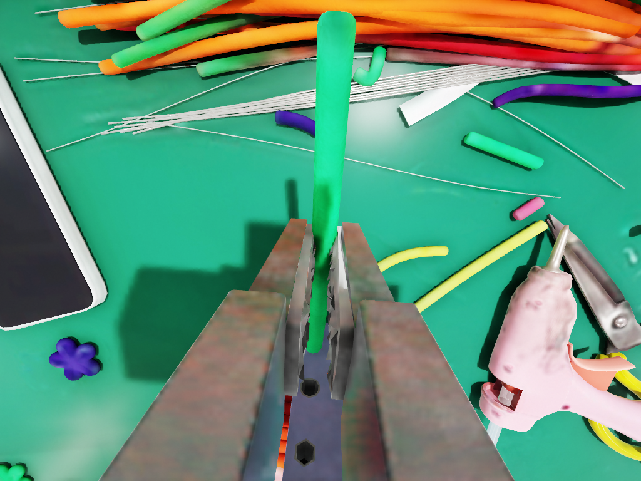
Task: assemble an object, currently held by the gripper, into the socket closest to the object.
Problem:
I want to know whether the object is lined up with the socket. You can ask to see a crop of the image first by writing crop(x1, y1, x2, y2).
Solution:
crop(220, 240, 400, 420)
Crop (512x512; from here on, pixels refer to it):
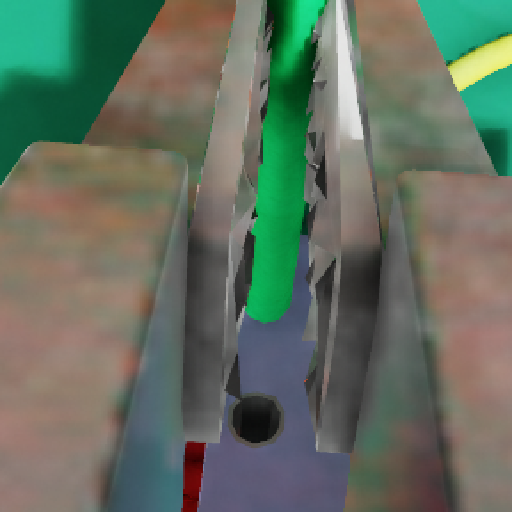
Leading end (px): [265, 305]
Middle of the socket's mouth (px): [256, 418]
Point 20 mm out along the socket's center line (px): [262, 349]
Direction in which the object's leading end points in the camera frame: [-0.06, 0.80, 0.59]
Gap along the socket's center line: 34.5 mm
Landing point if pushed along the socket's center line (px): [253, 432]
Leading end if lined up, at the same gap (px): [268, 289]
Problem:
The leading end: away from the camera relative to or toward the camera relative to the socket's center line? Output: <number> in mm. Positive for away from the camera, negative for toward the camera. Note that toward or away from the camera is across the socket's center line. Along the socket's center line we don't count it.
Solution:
-2.2
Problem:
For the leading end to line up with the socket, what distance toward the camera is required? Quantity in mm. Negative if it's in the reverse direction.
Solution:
-2.2
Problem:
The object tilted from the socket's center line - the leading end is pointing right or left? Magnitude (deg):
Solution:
0.6° right
